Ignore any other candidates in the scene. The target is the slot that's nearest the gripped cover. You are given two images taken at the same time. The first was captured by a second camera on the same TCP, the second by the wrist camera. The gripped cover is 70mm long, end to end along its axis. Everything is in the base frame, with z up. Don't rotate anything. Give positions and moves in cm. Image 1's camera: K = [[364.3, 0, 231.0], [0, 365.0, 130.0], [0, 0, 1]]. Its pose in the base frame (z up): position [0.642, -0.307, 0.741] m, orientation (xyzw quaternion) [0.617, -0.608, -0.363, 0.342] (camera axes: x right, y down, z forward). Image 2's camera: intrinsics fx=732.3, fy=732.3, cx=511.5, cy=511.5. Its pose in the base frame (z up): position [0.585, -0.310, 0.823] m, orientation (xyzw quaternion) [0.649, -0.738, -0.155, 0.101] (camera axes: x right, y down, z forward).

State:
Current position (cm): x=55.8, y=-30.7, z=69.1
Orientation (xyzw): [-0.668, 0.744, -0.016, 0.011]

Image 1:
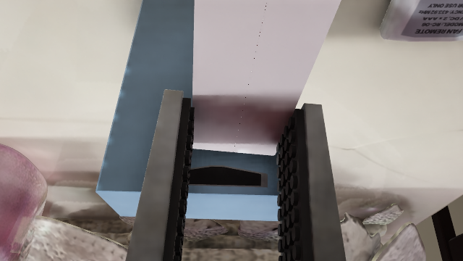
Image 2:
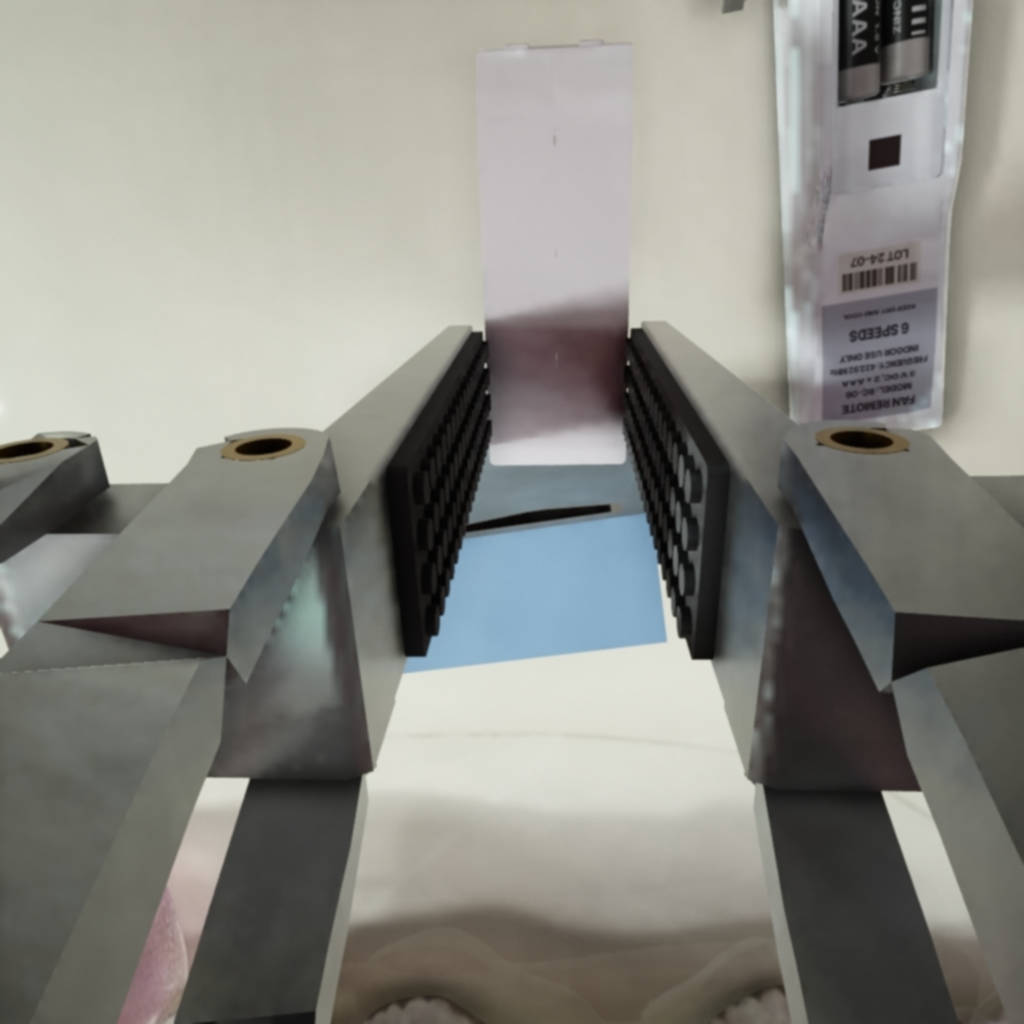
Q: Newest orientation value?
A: [-0.668, 0.744, -0.016, 0.011]

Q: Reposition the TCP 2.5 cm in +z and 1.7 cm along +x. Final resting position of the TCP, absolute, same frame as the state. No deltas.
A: x=57.5, y=-30.7, z=71.6
